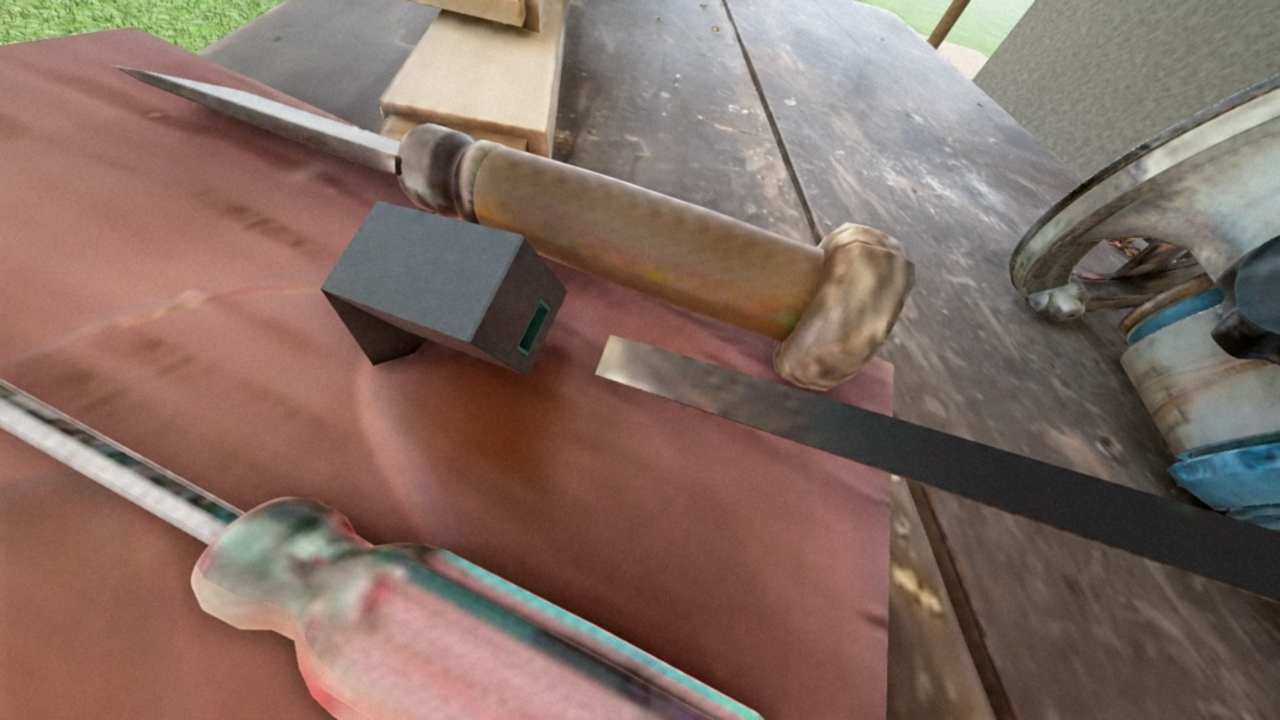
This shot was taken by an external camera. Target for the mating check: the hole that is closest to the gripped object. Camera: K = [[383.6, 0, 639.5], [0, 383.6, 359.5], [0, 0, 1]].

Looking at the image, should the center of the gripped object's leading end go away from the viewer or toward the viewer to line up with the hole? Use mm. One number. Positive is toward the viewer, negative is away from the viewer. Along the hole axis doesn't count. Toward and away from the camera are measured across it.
2.3
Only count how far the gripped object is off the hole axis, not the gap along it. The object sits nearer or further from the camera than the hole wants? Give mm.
Further, 2.3 mm.
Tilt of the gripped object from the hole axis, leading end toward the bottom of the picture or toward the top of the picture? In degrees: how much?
1° down
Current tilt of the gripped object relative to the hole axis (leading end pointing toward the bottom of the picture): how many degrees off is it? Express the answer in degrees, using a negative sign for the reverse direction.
1
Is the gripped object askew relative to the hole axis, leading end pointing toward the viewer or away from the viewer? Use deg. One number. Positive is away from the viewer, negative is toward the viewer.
-2
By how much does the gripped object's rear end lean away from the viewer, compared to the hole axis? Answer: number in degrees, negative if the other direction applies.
2
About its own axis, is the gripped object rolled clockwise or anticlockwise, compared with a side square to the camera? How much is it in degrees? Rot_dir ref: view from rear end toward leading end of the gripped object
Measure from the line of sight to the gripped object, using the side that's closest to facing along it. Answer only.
8° clockwise
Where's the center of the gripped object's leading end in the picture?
[603, 354]
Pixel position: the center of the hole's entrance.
[534, 327]
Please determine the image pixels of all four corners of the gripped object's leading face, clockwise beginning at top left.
[609, 334], [611, 335], [596, 374], [594, 374]
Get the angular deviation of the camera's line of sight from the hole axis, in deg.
56
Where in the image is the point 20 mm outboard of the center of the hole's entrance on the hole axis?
[620, 355]
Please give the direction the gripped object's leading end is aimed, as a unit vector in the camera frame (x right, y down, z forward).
[-0.92, -0.29, 0.28]
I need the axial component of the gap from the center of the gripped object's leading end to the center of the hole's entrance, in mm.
15.6
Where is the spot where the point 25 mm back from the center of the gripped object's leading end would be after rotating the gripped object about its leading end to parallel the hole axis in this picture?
[724, 394]
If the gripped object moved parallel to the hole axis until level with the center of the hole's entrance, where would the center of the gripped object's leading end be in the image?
[538, 333]
